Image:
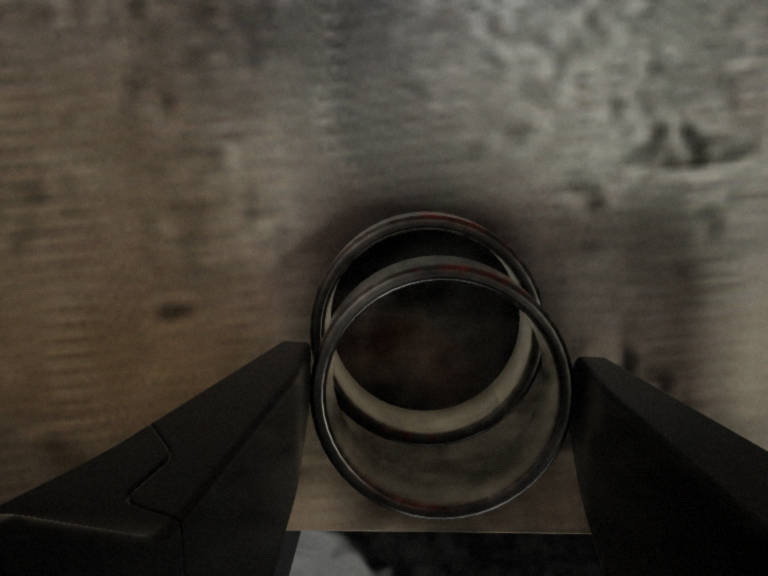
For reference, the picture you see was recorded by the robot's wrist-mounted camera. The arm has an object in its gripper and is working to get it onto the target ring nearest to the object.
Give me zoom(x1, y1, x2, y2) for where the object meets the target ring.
zoom(160, 100, 620, 560)
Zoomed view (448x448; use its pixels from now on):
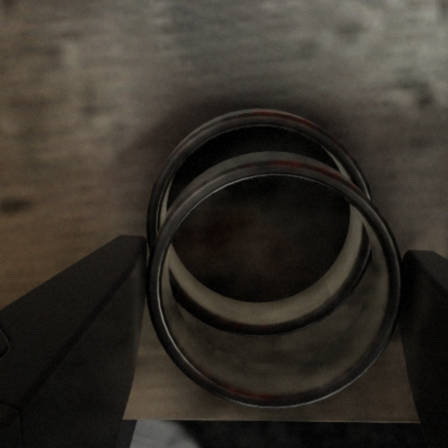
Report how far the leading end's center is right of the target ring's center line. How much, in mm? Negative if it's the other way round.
+1.5
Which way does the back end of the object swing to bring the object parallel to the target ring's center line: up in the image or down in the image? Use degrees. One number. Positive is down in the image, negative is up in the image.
-1
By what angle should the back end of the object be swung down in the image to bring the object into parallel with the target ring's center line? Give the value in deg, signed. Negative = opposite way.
-1
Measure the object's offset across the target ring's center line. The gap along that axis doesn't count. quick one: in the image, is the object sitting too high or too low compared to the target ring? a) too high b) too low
b
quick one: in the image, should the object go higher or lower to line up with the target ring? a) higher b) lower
a
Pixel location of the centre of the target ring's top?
(260, 228)
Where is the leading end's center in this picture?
(270, 266)
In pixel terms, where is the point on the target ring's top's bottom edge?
(259, 339)
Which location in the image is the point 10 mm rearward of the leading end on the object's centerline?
(273, 285)
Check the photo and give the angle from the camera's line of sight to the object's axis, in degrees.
16°
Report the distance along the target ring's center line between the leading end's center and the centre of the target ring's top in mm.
Unclear from nearly end-on: about 0 to 9 mm. A side view would settle it.
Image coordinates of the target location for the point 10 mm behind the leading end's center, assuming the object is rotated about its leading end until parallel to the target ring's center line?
(273, 284)
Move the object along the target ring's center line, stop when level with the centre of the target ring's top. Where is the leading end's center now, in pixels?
(269, 263)
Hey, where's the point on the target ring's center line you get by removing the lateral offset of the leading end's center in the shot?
(261, 230)
